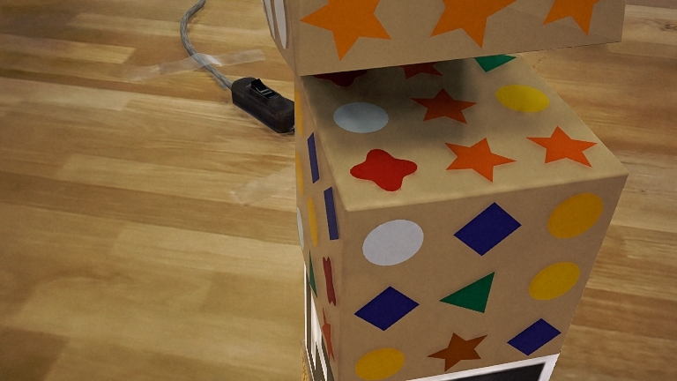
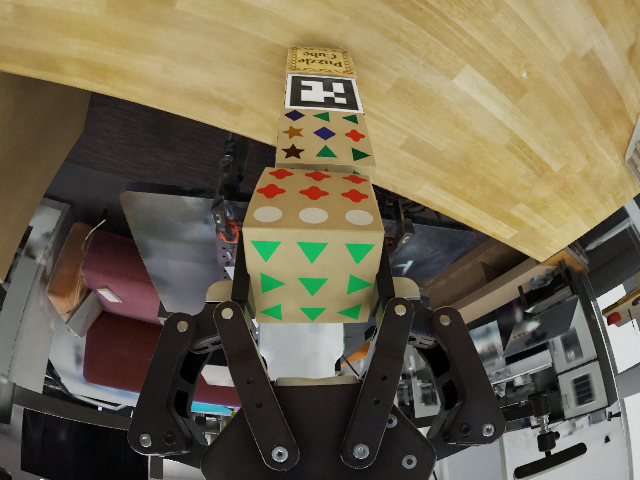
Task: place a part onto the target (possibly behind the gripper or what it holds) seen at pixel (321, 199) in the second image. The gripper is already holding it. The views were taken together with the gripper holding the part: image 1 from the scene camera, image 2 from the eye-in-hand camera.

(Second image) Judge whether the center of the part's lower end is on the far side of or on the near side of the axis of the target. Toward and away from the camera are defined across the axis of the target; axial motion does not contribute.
Near side
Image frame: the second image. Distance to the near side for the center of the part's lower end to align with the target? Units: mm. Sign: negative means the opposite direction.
-3.6
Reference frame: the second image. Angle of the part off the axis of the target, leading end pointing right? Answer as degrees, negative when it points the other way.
-1
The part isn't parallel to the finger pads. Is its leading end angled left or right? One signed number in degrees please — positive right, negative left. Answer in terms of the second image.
0
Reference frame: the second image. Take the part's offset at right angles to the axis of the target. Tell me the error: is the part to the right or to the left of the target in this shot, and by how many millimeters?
To the left, 6.2 millimeters
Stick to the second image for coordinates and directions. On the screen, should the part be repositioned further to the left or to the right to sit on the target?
It should be repositioned further to the right.
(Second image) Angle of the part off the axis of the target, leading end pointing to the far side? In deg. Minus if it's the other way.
19
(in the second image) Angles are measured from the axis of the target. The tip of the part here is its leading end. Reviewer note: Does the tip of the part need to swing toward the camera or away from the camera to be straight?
The tip needs to swing 19° toward the camera.
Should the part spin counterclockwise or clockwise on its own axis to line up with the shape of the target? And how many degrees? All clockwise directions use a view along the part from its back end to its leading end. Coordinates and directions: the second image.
Counterclockwise, 1°
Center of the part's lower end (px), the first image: [417, 39]
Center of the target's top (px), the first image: [443, 106]
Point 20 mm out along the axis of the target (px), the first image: [456, 18]
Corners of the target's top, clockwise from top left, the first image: [291, 55], [509, 37], [635, 170], [345, 208]
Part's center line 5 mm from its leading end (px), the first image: [416, 13]
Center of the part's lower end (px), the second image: [311, 215]
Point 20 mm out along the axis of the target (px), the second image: [323, 225]
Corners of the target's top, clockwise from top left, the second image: [274, 162], [377, 167], [358, 228], [275, 226]
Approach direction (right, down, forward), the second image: [-0.04, -0.82, 0.57]
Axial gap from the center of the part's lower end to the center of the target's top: 14.8 mm
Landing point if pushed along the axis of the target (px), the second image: [311, 195]
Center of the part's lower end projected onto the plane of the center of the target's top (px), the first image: [410, 102]
